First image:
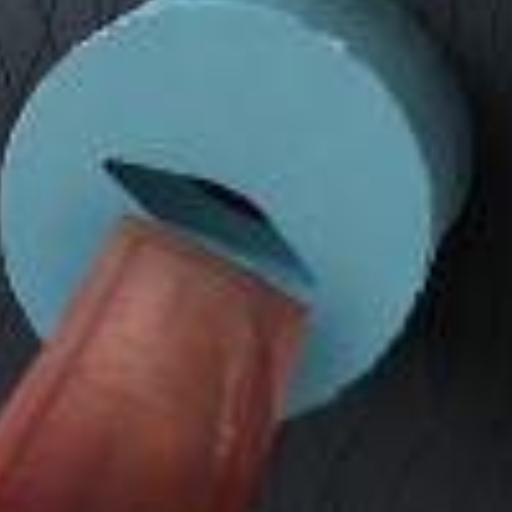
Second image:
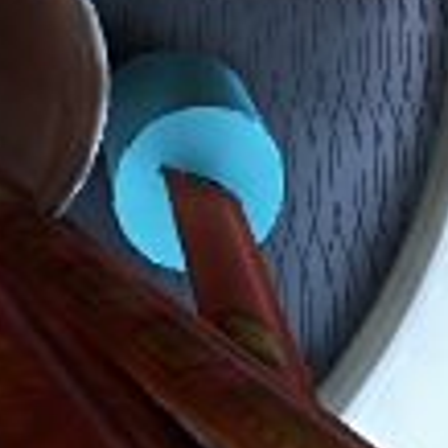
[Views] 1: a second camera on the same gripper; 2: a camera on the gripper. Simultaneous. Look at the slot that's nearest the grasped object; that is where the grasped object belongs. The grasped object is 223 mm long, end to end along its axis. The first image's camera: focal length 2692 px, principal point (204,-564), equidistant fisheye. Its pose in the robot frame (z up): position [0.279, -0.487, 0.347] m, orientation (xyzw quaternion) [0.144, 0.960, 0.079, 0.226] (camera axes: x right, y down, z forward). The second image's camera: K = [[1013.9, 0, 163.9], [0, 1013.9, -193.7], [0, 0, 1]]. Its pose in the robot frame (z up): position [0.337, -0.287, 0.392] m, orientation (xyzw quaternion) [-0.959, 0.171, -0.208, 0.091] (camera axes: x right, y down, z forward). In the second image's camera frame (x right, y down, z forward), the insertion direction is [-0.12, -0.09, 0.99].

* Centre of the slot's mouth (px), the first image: (213,218)
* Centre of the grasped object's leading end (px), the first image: (218,257)
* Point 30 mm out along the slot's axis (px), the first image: (174,266)
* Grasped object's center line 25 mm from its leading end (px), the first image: (192,317)
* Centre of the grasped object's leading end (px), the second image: (196,177)
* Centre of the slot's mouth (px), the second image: (199,189)
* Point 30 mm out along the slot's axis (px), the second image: (216,238)
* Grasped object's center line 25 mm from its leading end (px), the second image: (207,210)
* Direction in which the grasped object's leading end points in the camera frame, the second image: [-0.09, -0.02, 1.00]

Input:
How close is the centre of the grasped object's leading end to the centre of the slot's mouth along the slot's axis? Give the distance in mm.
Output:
Unclear at this size: probably 0 to 14 mm. A closer look would settle it.
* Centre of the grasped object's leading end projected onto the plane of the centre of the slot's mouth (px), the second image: (196,175)
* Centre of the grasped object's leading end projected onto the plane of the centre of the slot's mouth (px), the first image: (220,255)

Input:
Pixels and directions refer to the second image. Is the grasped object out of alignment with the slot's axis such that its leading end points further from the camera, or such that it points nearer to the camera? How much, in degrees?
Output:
5° further

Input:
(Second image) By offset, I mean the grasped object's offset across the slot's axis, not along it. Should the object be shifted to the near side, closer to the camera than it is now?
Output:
No

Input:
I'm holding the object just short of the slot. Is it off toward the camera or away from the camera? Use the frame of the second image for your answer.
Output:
It's off toward the camera.

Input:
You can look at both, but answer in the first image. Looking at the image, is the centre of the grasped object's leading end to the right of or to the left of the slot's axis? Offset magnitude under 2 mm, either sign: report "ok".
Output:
ok

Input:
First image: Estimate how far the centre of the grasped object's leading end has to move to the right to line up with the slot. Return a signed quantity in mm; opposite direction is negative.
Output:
-1
